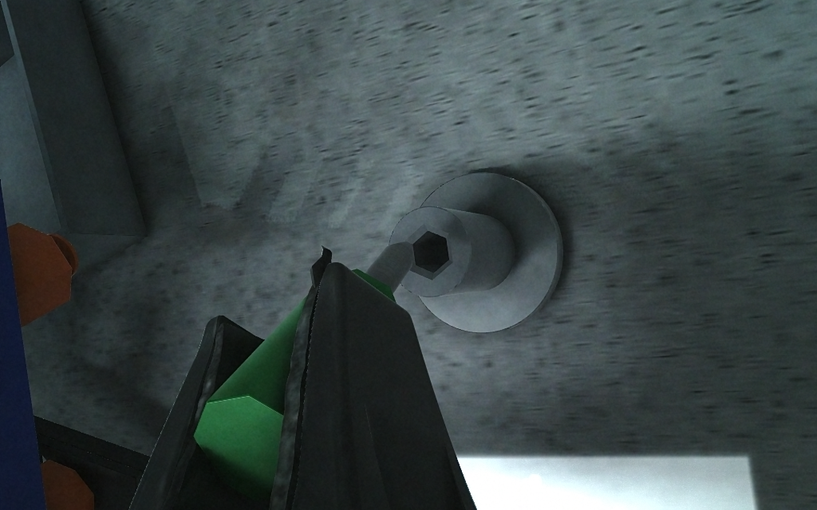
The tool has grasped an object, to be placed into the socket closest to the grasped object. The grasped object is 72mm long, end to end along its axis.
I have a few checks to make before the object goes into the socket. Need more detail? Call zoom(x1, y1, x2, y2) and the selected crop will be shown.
zoom(290, 180, 460, 350)
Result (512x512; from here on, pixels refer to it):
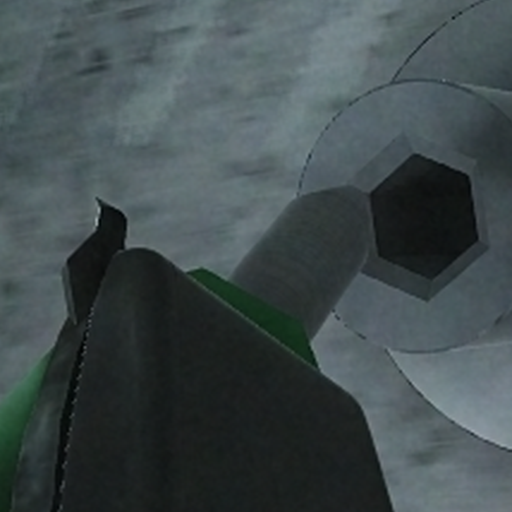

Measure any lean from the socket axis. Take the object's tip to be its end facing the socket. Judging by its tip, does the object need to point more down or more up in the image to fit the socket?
down

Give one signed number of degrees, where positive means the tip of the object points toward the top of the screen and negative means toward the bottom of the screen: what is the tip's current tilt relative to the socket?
21.9

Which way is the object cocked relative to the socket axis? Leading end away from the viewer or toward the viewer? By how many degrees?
Away, 10.1 degrees

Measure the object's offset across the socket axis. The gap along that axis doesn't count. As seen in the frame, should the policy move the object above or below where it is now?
Below

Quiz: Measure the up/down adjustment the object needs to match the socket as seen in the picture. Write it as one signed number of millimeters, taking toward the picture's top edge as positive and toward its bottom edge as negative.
-0.9 mm
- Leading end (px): (349, 203)
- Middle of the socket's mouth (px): (415, 216)
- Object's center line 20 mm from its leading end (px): (265, 314)
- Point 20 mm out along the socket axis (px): (298, 214)
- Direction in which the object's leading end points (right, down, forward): [0.27, -0.37, 0.89]
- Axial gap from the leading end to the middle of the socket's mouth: 12.4 mm
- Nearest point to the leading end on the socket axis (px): (345, 215)
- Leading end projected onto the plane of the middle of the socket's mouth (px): (418, 205)
